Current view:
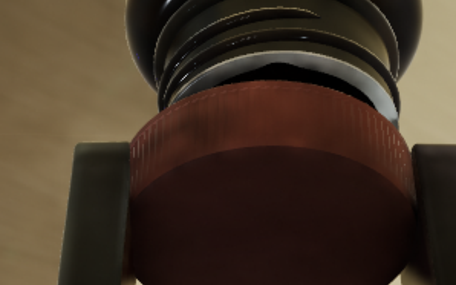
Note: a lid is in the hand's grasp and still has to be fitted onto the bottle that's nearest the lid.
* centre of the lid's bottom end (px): [267, 182]
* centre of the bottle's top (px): [280, 139]
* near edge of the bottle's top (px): [277, 53]
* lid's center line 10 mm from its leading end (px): [269, 239]
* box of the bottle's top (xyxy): [161, 55, 397, 212]
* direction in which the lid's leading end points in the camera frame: [-0.03, -0.77, 0.64]
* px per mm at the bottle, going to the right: 6.8
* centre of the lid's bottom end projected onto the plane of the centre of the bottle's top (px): [265, 133]
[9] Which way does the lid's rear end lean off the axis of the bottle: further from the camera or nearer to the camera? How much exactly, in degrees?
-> 0°
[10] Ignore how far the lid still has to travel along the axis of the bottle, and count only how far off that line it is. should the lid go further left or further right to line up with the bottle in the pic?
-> further right
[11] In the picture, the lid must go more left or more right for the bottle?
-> More right
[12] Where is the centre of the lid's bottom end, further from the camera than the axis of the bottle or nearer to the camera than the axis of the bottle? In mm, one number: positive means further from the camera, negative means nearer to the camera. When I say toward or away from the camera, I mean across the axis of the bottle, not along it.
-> -1.6
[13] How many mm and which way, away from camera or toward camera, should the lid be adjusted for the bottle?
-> 1.6 mm away from the camera.
